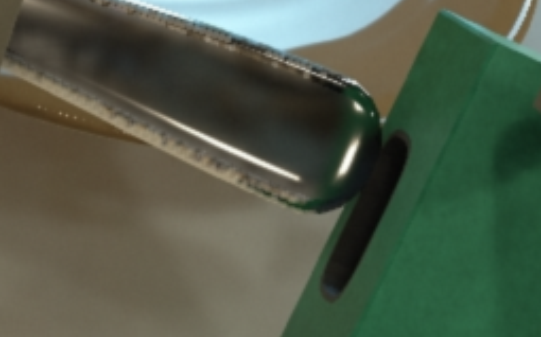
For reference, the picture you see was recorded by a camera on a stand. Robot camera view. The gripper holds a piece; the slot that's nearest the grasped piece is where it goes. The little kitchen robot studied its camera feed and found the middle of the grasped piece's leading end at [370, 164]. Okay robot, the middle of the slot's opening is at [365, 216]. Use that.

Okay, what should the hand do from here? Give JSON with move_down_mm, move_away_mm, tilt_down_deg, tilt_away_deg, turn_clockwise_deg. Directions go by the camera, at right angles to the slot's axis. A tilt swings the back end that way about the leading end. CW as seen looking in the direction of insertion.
{"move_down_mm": 6.6, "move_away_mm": -3.1, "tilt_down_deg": 0, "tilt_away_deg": 0, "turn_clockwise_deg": 0}

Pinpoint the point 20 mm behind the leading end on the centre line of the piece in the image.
[240, 110]

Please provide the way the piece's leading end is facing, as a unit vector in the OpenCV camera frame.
[0.86, 0.39, 0.33]

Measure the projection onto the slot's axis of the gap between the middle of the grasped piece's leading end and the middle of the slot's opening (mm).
0.9 mm

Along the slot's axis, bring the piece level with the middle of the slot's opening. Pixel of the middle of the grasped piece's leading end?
[376, 167]
